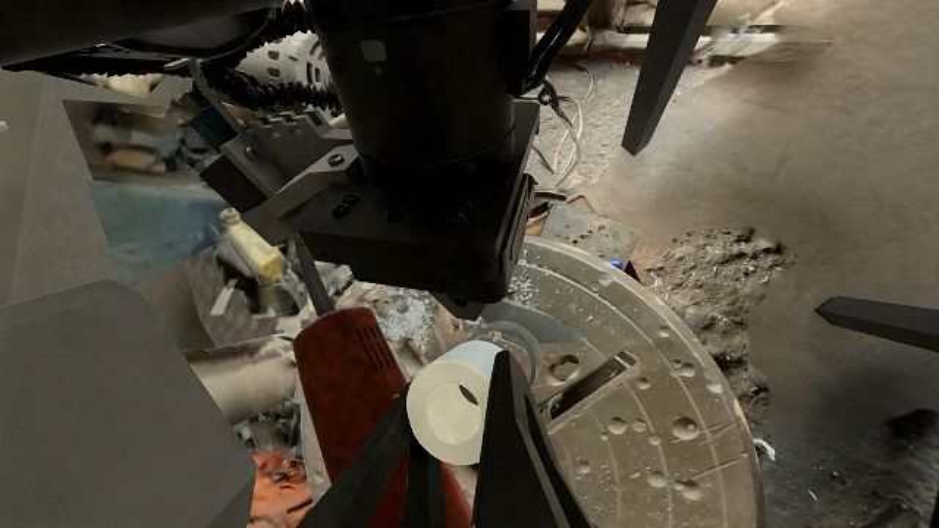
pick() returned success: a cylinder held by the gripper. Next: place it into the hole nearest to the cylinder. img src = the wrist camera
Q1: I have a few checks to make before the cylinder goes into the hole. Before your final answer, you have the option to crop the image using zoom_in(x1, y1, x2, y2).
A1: zoom_in(370, 240, 560, 430)
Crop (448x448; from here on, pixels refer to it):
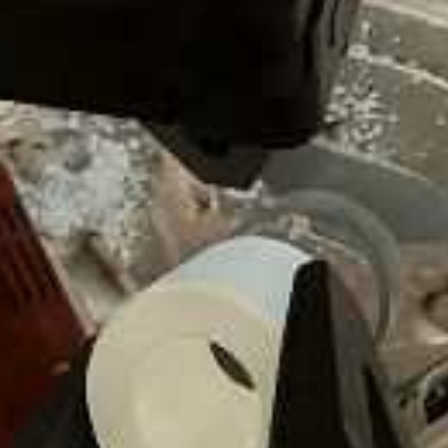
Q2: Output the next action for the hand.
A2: Move the cylinder 1.9 mm left and 2.9 mm down in the image. Then guide it straight in.
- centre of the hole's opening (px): (298, 296)
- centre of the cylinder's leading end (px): (260, 334)
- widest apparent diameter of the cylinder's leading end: 204 px
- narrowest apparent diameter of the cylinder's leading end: 180 px
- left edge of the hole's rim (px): (221, 289)
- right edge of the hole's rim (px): (380, 305)
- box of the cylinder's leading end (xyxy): [170, 235, 358, 433]
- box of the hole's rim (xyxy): [222, 214, 379, 379]
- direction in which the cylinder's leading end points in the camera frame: [0.32, 0.00, 0.95]
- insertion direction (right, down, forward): [0.33, 0.00, 0.94]
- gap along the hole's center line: 33.2 mm
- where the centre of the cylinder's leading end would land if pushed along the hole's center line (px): (306, 284)
